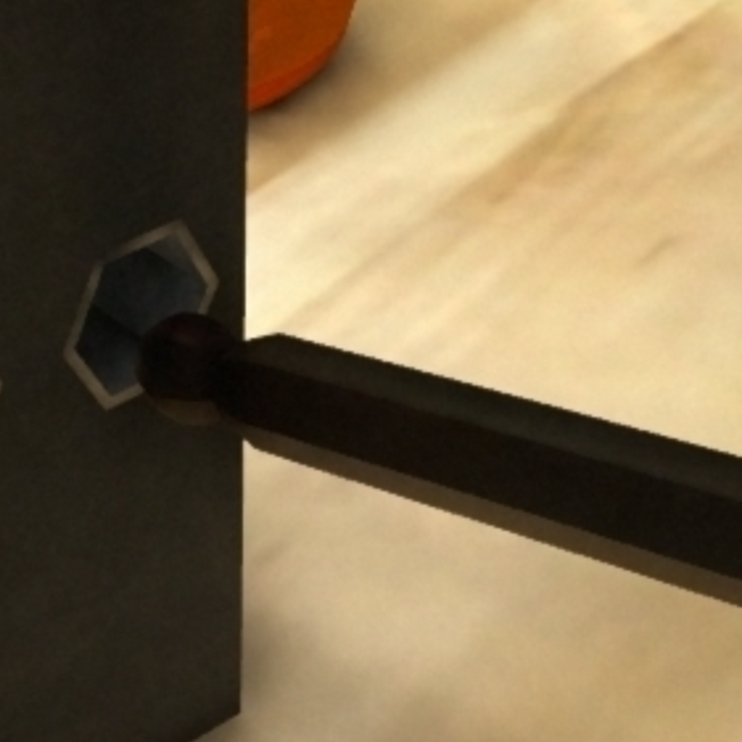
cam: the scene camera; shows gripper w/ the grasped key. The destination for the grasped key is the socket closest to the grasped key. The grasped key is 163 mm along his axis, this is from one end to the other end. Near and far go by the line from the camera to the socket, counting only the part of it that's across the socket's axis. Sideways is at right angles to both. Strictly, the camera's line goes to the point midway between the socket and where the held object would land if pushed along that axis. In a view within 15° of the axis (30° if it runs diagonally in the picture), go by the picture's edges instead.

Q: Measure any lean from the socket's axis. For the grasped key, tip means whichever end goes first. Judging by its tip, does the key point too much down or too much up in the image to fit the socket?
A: down
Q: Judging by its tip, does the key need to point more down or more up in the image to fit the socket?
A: up
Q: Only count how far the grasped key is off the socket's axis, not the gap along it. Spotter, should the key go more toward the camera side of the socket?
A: Yes
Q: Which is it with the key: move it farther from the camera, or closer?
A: Move it closer to the camera, 2.6 mm.
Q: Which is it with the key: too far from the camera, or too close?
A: Too far from the camera, 2.6 mm.
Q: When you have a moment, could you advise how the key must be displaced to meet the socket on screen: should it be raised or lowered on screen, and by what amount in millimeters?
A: Raised, 2.5 mm
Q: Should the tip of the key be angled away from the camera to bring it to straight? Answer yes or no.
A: yes
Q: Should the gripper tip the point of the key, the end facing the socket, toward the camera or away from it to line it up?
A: Away from it
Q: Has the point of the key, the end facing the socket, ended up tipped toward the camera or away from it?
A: Toward the camera
